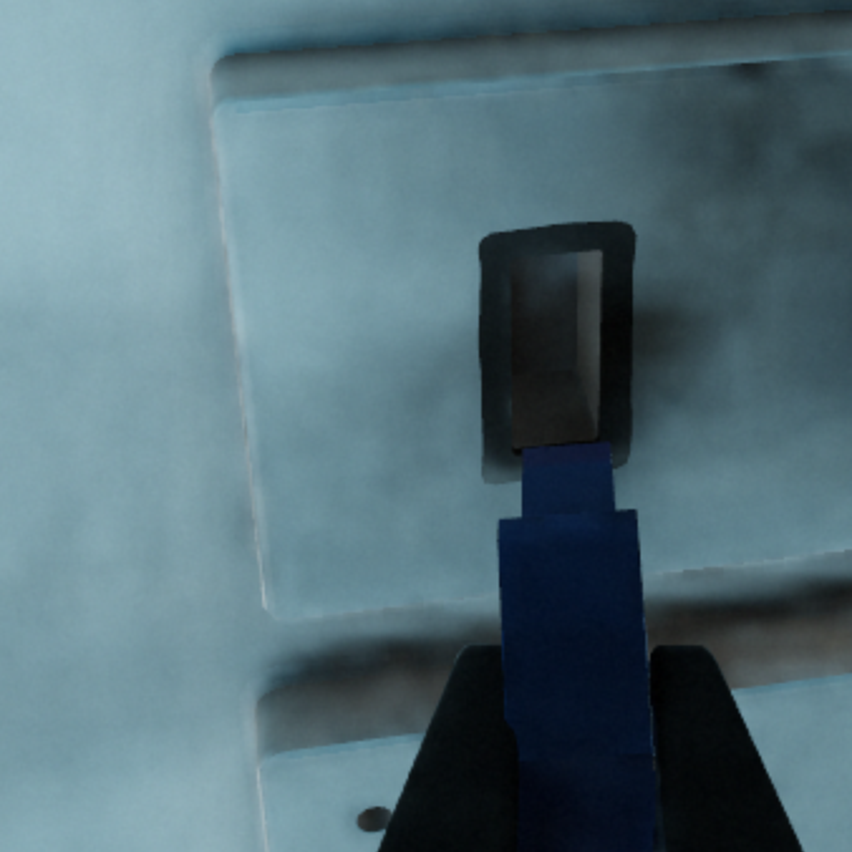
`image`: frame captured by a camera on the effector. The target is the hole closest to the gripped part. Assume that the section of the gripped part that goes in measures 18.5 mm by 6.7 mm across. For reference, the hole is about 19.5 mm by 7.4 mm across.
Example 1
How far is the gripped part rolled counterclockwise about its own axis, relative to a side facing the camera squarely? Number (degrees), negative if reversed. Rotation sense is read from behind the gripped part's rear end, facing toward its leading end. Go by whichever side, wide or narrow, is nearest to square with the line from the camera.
2.8

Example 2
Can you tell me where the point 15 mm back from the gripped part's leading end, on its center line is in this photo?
(580, 685)

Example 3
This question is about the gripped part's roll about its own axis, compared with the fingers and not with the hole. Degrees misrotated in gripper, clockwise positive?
-5.6°

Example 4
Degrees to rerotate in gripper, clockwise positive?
+5.6°

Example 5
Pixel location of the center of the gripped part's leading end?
(575, 540)

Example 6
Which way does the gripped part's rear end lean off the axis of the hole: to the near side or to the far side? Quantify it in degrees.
4.2° to the near side

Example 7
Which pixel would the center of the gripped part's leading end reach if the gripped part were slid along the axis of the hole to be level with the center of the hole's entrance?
(553, 456)

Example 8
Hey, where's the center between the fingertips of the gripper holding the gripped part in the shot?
(568, 678)

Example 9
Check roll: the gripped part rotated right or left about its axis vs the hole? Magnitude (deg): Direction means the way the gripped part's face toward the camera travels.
4.4° left

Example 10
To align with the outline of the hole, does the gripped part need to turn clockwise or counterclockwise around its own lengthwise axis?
clockwise

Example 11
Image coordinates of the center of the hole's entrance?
(557, 355)

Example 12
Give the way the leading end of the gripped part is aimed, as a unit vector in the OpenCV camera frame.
[-0.02, -0.45, 0.89]

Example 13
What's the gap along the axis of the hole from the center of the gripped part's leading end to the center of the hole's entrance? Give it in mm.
10 mm

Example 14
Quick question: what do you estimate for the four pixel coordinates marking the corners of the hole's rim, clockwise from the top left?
(509, 257), (604, 248), (601, 446), (512, 456)

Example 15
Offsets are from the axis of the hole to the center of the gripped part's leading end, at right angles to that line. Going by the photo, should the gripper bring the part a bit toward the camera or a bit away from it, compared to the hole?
A bit toward the camera, 10 mm.

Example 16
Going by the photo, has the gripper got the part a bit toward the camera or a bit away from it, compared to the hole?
A bit away from the camera, 10 mm.

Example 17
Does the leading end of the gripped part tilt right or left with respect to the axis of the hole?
right

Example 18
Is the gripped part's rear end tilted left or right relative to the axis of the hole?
left
